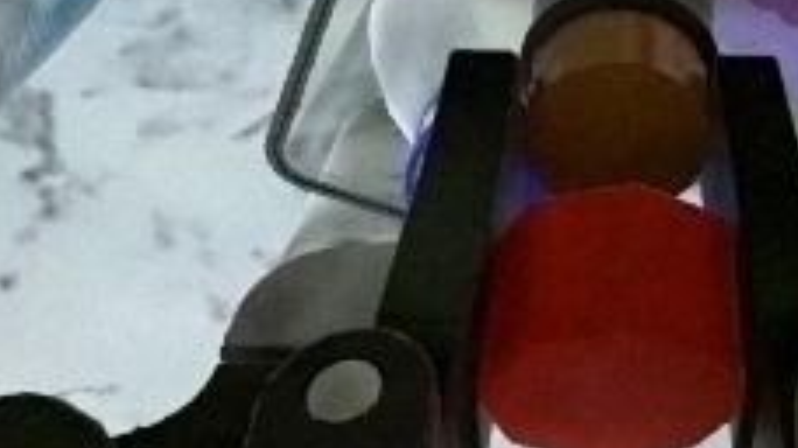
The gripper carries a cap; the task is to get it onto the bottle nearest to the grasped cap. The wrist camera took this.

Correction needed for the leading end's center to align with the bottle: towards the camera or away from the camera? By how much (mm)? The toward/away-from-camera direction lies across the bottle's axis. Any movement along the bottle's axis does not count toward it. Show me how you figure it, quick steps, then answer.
Leading end at (617, 264), bottle at (617, 142)
Gap along the axis ≈ 12.9 mm
Pushed straight on, it lands at (619, 177)
Its miss has a component of 35.7 px away from the camera
Scale that way ≈ 7.4 px/mm
Offset = 35.7 / 7.4 = 4.8 mm
Final answer: towards, 4.8 mm

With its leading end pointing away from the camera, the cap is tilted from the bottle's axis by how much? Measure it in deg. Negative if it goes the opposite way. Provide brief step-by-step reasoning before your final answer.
If it were straight, the cap would be seen about 44° from end-on
It's seen about 55° from end-on
Its back end leans 55 - 44 = 11° away from the camera, so its leading end points towards the camera
Final answer: -11

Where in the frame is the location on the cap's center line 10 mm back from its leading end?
(616, 360)

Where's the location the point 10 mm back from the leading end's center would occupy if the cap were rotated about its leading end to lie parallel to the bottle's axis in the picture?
(615, 347)
